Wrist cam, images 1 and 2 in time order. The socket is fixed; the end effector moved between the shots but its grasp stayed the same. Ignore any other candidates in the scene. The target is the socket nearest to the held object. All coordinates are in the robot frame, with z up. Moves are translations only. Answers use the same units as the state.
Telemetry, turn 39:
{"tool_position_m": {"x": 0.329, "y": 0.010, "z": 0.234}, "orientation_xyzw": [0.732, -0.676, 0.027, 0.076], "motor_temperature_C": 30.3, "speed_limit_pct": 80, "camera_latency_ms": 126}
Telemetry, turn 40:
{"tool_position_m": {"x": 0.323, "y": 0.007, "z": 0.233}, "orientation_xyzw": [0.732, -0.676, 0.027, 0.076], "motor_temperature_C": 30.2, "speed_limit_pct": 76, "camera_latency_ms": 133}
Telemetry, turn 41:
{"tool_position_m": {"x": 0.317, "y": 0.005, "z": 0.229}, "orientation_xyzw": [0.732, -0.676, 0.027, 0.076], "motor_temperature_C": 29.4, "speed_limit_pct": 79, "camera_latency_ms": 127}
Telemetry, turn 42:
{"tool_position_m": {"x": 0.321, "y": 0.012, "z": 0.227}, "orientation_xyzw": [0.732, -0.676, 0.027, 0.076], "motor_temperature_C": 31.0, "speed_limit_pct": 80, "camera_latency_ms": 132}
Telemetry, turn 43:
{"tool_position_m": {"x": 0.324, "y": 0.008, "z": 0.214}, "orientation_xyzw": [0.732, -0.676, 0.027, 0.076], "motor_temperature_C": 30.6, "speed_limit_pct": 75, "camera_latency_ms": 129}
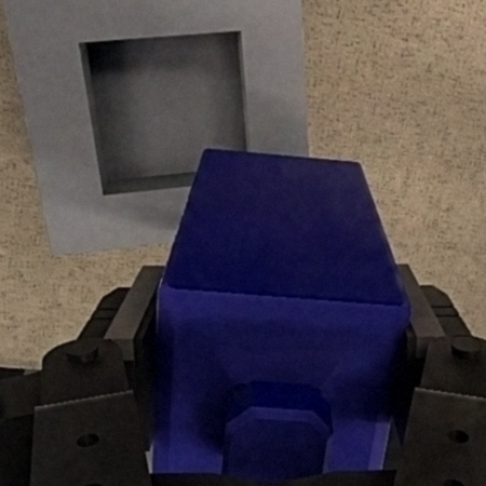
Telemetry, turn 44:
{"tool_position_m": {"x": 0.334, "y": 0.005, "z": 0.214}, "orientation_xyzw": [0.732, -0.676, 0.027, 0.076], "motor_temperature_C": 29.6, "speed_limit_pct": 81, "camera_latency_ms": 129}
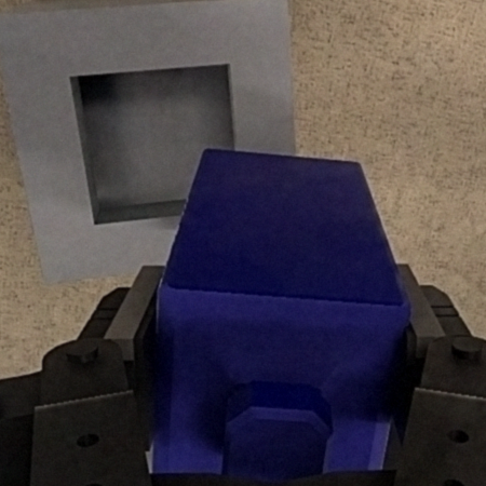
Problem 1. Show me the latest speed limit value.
81%
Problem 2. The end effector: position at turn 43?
{"x": 0.324, "y": 0.008, "z": 0.214}
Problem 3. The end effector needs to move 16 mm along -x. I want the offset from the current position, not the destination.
{"x": -0.016, "y": 0.000, "z": 0.000}
